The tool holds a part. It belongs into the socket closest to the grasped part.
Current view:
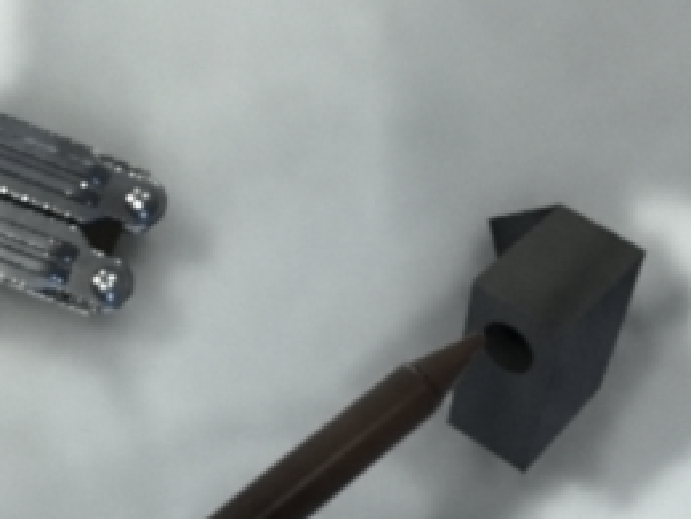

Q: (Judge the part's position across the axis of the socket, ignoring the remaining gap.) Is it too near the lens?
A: Yes

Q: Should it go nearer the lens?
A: No

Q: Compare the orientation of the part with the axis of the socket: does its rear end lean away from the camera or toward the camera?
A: away

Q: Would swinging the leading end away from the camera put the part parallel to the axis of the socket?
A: yes
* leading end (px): (482, 335)
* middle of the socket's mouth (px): (507, 348)
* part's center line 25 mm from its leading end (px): (381, 417)
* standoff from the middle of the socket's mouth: 10.8 mm
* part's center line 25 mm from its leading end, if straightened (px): (395, 416)
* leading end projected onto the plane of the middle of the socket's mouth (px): (514, 305)
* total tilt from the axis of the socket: 9°
